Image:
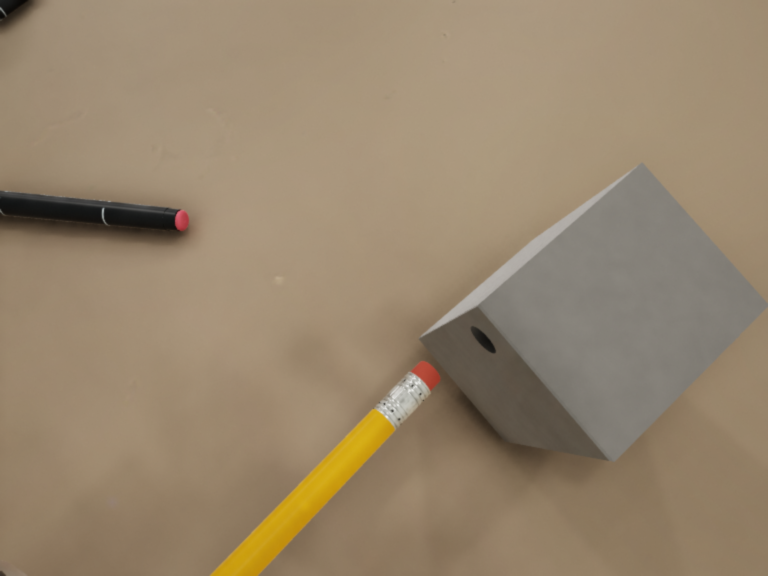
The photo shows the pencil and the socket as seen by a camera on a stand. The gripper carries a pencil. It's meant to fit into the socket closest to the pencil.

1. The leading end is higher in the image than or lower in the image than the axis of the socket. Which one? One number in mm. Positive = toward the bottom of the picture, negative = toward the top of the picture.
-2.7
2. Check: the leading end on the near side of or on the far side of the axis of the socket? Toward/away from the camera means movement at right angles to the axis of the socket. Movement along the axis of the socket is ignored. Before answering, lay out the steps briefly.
Leading end at [431, 369], socket at [483, 339]
Gap along the axis ≈ 13.3 mm
Pushed straight in, it lands at [471, 334]
Its miss has a component of 5.1 px to the far side
Scale that way ≈ 1.15 px/mm
Offset = 5.1 / 1.15 = 4.4 mm
Final answer: Far side
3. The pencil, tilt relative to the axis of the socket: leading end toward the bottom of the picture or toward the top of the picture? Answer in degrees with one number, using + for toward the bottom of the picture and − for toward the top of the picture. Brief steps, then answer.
Leading end at [431, 369]
50 mm back along its center line: [276, 530]
If it were straight, that would be at [266, 514]
The difference has a component of 18.1 px toward the bottom of the picture
At about 4.63 px/mm, that's 18.1 / 4.63 = 3.9 mm
Its back end leans asin(3.9 / 50) = 4° that way, so its leading end points toward the top of the picture
Final answer: -4
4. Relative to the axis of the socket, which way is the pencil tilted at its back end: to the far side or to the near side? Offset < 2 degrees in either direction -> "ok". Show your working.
If it were straight, the pencil would be seen about 79° from end-on
It's seen about 73° from end-on
Its back end leans 79 - 73 = 6° to the near side, so its leading end points to the far side
Final answer: Near side
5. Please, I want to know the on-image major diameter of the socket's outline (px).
36
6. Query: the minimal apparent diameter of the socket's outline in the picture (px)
10
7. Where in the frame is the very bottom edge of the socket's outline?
[495, 353]
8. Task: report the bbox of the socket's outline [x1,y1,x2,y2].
[470, 326, 495, 353]
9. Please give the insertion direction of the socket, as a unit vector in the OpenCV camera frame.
[0.75, -0.62, 0.22]
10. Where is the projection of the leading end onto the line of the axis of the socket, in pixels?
[442, 376]
